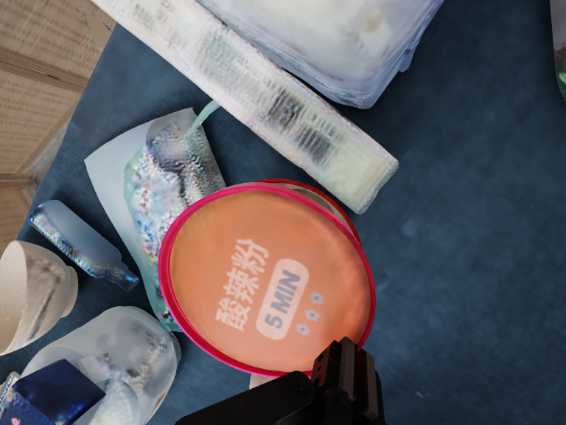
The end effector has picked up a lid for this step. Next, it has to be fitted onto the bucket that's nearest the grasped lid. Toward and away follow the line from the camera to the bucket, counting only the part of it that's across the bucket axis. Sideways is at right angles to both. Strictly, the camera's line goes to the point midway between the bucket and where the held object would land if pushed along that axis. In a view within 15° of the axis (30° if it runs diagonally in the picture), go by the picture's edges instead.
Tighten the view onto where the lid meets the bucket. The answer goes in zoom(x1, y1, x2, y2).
zoom(40, 50, 370, 380)
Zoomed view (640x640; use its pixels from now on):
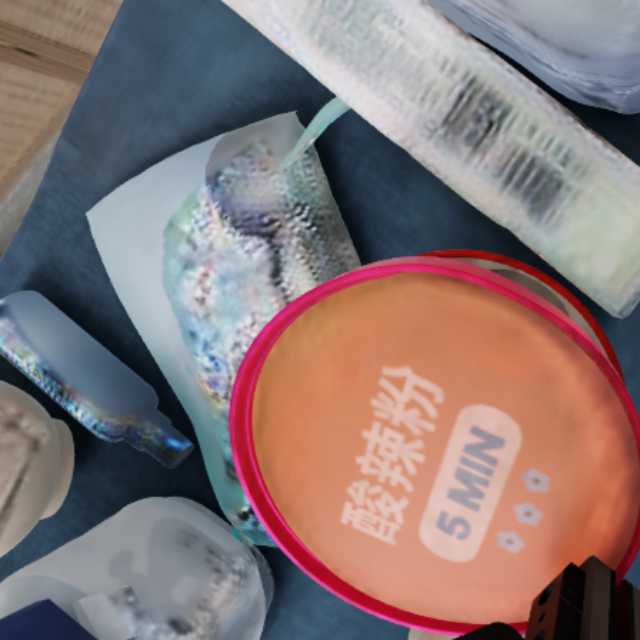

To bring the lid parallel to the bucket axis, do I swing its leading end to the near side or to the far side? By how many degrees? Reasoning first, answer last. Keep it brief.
If it were straight, the lid would be seen about 25° from end-on
It's seen about 35° from end-on
Its back end leans 35 - 25 = 10° to the far side, so its leading end points to the near side
Answer: Far side, 10°

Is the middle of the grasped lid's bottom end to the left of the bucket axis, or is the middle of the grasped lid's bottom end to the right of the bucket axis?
Left

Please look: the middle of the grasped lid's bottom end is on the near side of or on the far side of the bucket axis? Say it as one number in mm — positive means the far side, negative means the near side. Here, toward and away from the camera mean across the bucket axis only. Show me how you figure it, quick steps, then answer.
Leading end at (440, 451), bucket at (463, 415)
Gap along the axis ≈ 22.2 mm
Pushed straight on, it lands at (454, 426)
Its miss has a component of 13.4 px to the far side
Scale that way ≈ 2.77 px/mm
Offset = 13.4 / 2.77 = 4.8 mm
Answer: 4.8

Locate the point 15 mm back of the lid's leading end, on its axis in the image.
(424, 478)

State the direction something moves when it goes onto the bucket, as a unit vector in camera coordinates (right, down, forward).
[0.17, -0.15, 0.97]

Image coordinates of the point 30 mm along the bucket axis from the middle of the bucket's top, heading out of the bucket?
(444, 449)

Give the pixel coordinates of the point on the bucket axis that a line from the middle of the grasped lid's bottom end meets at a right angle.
(449, 439)
